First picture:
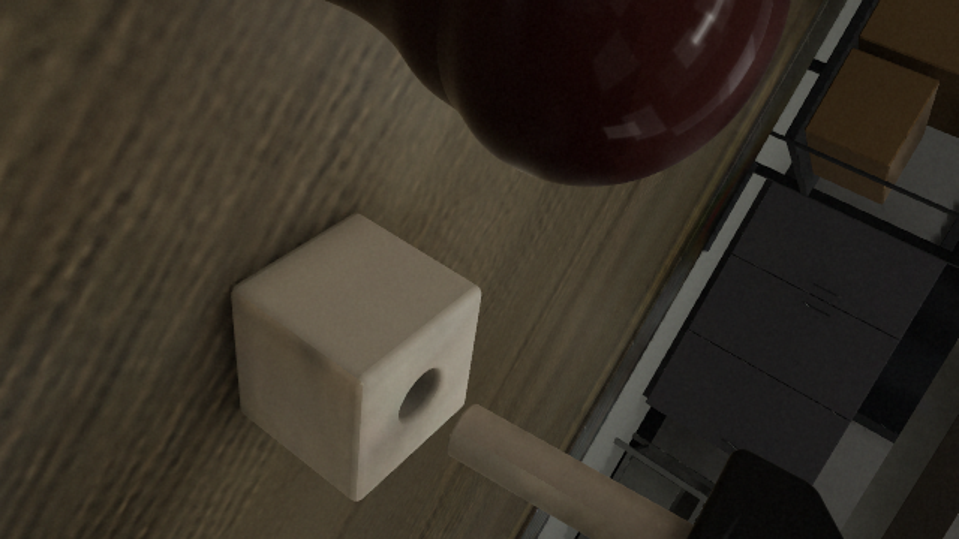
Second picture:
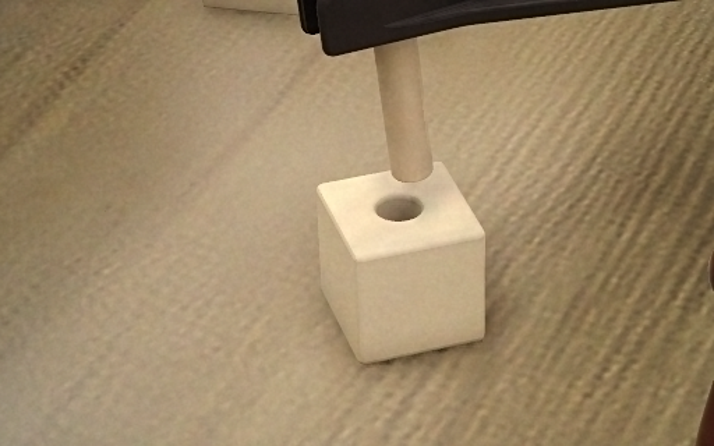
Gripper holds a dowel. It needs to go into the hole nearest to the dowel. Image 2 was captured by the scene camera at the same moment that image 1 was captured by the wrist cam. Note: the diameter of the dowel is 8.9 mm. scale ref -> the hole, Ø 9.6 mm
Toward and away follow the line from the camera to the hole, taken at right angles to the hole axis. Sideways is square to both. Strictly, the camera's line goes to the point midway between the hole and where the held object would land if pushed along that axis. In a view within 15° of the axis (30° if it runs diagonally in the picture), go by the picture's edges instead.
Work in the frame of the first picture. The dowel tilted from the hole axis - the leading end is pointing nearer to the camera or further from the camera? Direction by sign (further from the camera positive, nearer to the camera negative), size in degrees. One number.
-3
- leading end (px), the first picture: (461,428)
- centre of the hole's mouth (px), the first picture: (422,397)
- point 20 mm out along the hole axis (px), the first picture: (521,466)
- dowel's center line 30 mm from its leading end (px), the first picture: (638,529)
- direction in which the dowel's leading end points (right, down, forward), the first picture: [-0.84, -0.42, 0.34]
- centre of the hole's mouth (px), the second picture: (398,206)
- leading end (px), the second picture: (412,171)
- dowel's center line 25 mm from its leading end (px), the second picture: (398,69)
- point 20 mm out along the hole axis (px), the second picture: (396,125)
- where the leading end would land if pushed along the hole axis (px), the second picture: (413,210)
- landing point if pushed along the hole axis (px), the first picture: (413,394)
